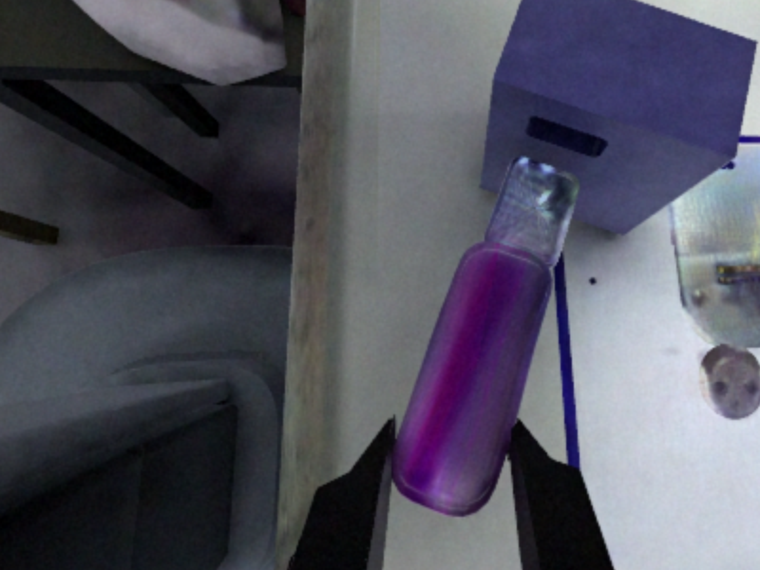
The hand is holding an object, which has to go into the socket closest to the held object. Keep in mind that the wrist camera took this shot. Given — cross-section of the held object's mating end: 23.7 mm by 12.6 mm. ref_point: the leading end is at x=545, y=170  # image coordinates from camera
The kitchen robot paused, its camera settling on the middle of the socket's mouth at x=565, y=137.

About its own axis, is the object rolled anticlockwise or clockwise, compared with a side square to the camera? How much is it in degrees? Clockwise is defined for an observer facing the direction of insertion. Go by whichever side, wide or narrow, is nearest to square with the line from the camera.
4° clockwise
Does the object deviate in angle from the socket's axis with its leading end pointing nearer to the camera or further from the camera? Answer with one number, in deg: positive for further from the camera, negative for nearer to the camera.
4
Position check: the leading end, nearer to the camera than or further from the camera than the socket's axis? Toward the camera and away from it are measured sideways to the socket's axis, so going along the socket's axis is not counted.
further
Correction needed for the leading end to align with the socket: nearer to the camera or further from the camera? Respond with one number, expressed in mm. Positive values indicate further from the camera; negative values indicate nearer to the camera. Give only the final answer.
-10.6
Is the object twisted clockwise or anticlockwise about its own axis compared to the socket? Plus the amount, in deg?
1° clockwise
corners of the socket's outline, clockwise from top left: x=529, y=114, x=610, y=141, x=597, y=158, x=523, y=134
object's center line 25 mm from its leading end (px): x=523, y=239
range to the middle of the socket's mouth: 15.6 cm
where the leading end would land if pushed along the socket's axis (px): x=552, y=149
